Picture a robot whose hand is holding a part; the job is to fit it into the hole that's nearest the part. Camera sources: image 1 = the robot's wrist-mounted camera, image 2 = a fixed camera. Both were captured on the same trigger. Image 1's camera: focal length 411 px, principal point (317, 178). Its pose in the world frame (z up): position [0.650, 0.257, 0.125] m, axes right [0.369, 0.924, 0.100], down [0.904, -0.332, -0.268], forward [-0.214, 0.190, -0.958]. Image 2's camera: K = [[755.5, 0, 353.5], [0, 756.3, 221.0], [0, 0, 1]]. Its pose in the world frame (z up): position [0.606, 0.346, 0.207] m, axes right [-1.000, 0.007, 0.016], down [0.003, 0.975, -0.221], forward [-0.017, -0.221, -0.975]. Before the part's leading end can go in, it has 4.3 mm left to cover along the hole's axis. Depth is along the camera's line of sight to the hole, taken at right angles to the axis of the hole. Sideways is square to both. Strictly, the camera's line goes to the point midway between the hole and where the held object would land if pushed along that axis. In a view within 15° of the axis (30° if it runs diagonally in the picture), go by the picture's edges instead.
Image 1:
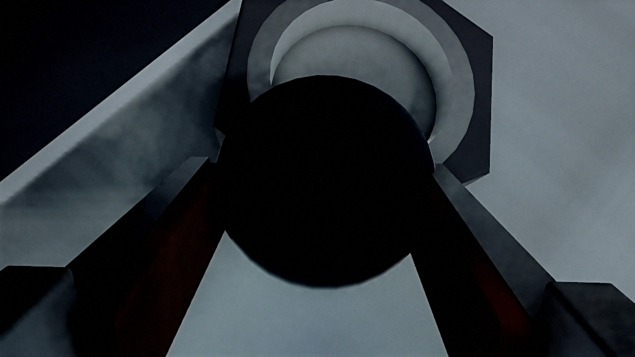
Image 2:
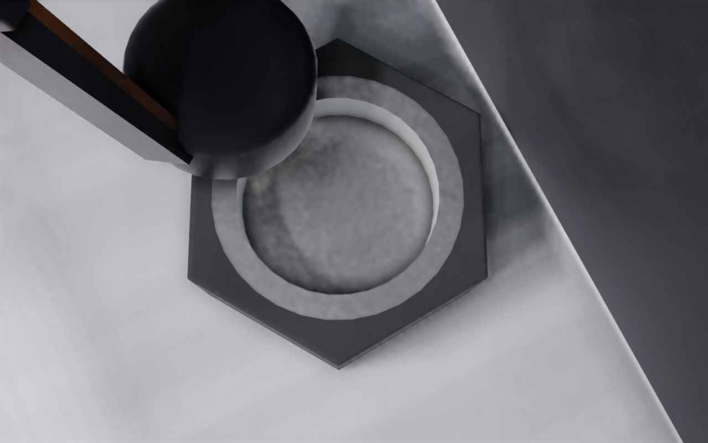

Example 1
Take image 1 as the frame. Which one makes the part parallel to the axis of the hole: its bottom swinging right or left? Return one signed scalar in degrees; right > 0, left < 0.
-6

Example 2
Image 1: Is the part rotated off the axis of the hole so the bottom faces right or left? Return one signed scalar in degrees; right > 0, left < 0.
6

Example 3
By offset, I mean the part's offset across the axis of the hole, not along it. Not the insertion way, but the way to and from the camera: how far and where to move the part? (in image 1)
35.7 mm farther from the camera

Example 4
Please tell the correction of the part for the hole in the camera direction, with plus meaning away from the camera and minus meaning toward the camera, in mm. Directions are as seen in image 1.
+35.7 mm

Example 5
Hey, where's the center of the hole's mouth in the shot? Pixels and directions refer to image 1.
(363, 76)

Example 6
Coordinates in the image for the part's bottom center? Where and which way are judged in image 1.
(323, 195)

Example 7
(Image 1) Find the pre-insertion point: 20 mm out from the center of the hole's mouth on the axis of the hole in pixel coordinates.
(382, 31)

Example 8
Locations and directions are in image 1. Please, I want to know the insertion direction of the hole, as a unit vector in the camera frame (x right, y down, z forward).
[-0.10, 0.27, 0.96]

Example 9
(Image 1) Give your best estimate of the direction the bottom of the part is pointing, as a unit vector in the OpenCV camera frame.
[0.00, 0.29, 0.96]

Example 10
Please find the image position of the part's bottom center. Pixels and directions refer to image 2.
(226, 98)

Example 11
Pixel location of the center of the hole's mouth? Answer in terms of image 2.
(337, 193)

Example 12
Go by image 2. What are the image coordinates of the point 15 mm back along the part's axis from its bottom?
(221, 68)

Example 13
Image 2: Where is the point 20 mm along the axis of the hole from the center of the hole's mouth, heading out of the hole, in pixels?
(337, 169)

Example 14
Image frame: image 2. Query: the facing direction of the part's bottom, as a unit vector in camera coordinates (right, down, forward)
[-0.08, 0.30, 0.95]

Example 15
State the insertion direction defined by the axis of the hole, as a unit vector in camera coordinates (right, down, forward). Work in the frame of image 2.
[-0.02, 0.22, 0.98]

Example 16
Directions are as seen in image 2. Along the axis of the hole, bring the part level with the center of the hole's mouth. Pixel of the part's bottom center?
(229, 104)

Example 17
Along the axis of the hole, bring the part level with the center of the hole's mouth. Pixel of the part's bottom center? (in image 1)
(321, 199)
